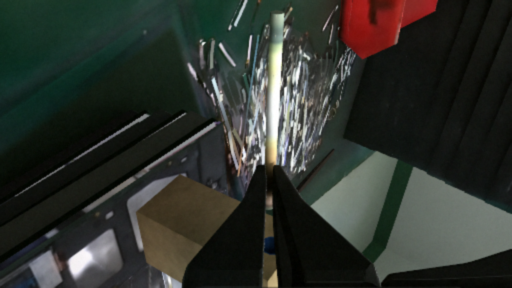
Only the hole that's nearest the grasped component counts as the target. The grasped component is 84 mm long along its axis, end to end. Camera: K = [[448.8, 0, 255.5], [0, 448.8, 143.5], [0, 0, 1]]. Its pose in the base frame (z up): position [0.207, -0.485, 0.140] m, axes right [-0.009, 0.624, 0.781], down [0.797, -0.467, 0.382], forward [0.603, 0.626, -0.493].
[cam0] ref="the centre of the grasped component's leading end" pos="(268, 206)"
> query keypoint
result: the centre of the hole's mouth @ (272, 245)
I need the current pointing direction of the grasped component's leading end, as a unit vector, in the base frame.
[0.99, -0.09, 0.06]

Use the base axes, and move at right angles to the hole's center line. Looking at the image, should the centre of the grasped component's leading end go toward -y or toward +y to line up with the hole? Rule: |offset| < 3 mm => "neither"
neither

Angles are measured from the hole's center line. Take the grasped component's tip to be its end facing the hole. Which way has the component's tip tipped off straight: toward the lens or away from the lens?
Toward the lens, by 6°.

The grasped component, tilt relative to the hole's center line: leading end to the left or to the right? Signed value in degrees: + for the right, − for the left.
0

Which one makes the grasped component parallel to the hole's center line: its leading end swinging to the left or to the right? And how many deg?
0°
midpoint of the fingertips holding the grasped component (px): (268, 175)
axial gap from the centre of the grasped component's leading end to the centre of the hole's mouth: 25.9 mm
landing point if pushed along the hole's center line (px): (266, 245)
